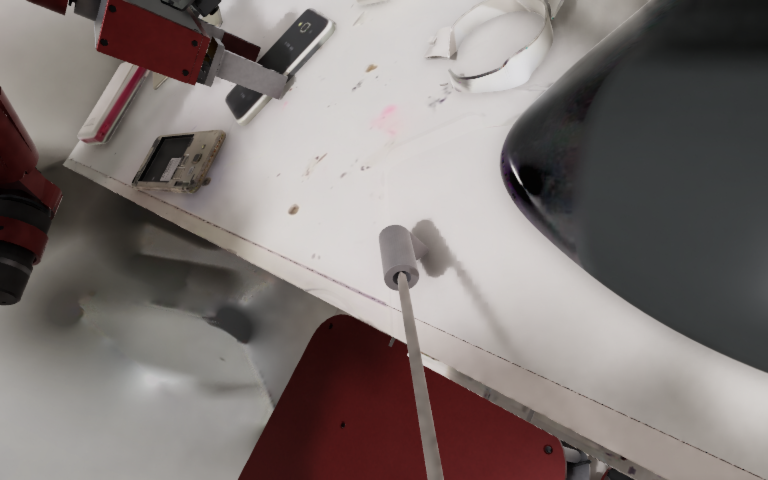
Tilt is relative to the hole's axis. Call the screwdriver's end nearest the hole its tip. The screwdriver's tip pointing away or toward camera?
away

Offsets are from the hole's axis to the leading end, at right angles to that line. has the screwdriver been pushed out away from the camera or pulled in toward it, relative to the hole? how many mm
pulled in toward the camera, 9.2 mm

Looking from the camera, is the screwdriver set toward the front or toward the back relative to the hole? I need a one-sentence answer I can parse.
It is set toward the front.
